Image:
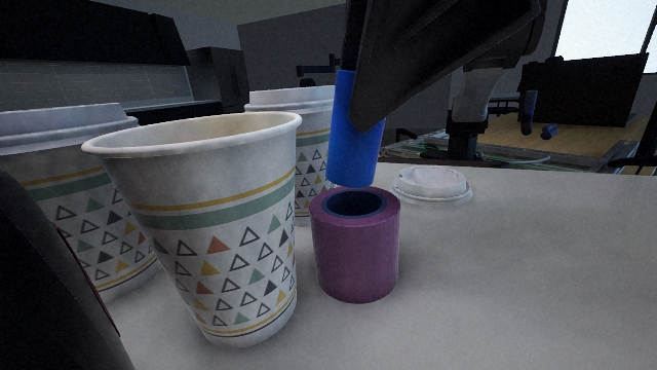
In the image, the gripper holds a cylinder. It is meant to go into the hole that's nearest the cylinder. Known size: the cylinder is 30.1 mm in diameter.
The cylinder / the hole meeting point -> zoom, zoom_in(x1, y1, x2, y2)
zoom_in(280, 110, 420, 250)
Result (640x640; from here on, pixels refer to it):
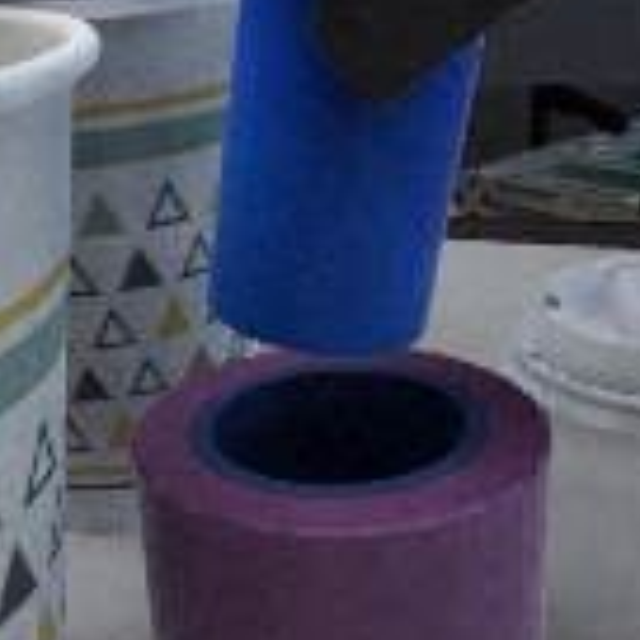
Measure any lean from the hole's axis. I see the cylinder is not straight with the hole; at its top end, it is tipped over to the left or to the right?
It is tipped to the right.
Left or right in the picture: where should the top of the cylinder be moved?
Left
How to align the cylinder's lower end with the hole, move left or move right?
Right
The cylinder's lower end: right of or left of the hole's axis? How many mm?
Left, 2.4 mm
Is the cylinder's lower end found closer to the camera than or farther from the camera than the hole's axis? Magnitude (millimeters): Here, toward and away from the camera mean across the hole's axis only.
Closer, 0.8 mm
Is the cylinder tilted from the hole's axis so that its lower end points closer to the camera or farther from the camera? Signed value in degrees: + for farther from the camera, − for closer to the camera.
2
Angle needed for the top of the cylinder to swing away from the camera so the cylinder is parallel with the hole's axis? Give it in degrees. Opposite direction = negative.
2
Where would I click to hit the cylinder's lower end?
(315, 311)
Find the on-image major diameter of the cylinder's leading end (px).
222 px
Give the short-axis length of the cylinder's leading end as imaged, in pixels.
84 px
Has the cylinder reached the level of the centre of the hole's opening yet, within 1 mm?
No
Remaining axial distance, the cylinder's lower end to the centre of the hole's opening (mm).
17.2 mm
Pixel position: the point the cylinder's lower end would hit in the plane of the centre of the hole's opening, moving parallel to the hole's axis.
(320, 425)
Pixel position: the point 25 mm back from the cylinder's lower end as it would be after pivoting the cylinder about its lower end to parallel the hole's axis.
(307, 126)
